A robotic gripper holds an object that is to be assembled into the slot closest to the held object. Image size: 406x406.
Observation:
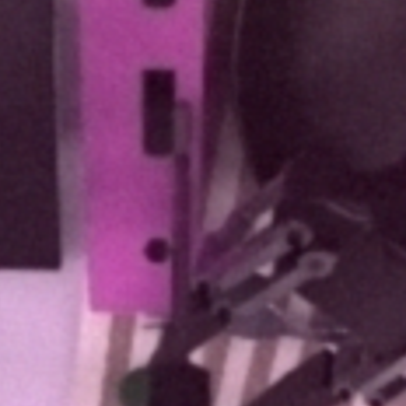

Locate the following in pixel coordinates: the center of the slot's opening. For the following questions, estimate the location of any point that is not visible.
[158, 114]

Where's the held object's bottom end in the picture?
[182, 126]

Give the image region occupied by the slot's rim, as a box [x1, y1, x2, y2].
[141, 69, 175, 156]

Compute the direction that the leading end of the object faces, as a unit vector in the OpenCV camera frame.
[0.03, -0.80, 0.60]

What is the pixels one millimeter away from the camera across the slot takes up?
2.7

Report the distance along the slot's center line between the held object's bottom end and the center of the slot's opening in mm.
Unclear at this size: roughly 4 to 35 mm. A closer look would settle it.

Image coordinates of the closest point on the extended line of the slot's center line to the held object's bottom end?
[157, 121]

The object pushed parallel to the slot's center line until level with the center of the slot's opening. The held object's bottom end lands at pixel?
[182, 119]

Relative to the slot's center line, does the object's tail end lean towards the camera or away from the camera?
away

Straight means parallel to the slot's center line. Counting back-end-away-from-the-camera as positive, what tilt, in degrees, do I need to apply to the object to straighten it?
-27.3 degrees

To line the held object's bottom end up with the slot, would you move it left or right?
left
